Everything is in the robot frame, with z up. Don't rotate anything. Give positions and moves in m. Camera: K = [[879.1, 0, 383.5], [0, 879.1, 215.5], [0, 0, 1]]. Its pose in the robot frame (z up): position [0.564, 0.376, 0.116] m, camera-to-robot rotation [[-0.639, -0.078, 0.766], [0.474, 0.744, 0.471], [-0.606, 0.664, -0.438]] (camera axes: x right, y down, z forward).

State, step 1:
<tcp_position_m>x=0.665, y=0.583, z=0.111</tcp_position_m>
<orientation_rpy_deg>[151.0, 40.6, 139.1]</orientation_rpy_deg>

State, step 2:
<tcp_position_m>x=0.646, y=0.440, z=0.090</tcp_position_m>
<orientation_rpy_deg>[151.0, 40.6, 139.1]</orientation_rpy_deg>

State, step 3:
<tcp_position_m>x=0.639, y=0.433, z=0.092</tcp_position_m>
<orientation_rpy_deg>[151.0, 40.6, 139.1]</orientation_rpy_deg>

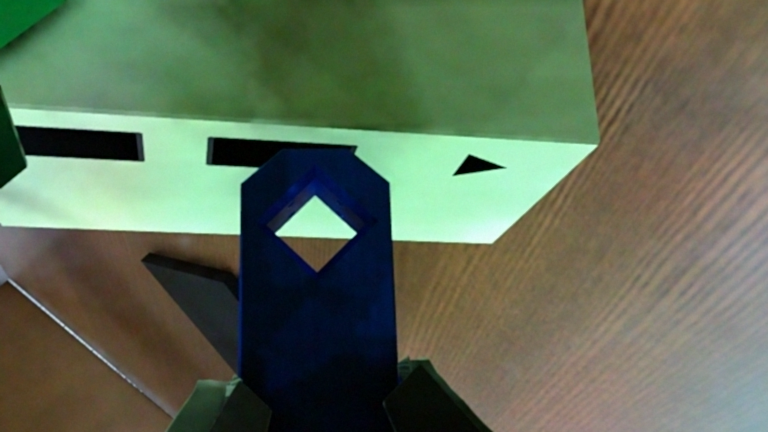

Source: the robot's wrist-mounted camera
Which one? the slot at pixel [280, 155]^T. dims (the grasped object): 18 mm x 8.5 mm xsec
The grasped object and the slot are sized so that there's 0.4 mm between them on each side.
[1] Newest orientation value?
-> [151.0, 40.6, 139.1]
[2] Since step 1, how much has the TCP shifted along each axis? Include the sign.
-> x=-0.026, y=-0.150, z=-0.019
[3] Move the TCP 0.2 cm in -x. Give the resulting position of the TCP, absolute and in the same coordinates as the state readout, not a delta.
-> x=0.637, y=0.433, z=0.092
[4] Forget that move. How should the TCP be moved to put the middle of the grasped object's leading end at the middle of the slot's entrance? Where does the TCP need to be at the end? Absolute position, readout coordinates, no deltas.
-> x=0.652, y=0.435, z=0.089
